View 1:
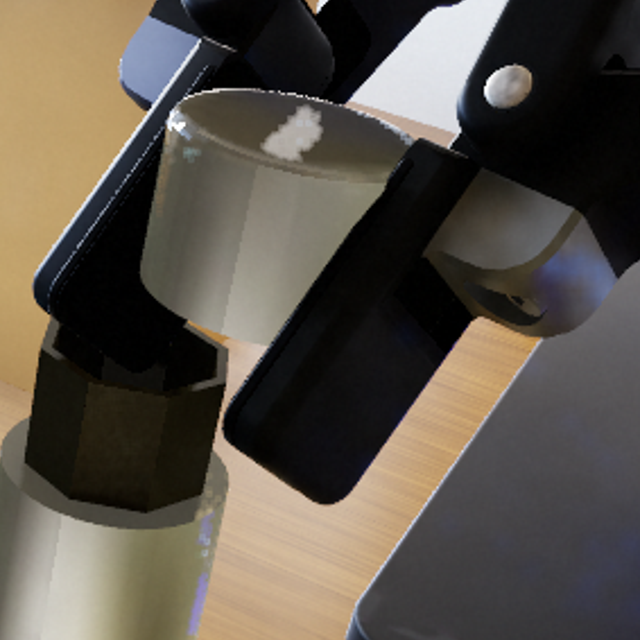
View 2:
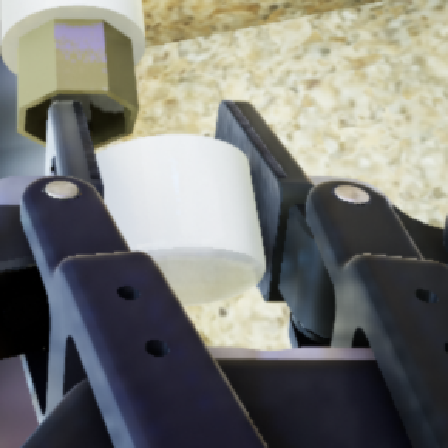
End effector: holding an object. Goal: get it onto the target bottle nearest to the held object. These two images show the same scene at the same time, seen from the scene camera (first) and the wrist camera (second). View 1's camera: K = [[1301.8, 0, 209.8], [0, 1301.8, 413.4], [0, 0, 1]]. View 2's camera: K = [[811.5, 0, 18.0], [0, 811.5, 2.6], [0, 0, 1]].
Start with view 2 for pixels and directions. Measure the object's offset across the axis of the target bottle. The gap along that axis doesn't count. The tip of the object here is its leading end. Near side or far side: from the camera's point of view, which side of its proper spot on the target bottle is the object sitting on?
Near side
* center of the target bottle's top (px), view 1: [137, 348]
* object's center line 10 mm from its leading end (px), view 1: [286, 211]
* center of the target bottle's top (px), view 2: [77, 121]
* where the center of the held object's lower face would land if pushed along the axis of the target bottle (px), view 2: [155, 108]
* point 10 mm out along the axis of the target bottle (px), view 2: [79, 167]
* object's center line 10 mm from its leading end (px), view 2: [169, 226]
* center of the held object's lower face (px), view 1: [268, 290]
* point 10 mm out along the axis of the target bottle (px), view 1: [150, 276]
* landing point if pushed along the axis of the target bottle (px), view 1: [245, 392]
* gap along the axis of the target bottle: 13.9 mm
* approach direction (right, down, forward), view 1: [-0.19, 0.86, 0.47]
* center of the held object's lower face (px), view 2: [163, 174]
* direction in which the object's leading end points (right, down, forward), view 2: [-0.01, -0.80, 0.61]
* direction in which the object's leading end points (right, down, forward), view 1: [-0.18, 0.86, 0.48]
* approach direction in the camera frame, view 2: [-0.01, -0.79, 0.62]
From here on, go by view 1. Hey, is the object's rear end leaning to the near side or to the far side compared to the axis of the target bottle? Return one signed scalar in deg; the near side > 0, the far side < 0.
+1
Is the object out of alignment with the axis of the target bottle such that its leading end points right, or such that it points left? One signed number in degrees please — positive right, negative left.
0
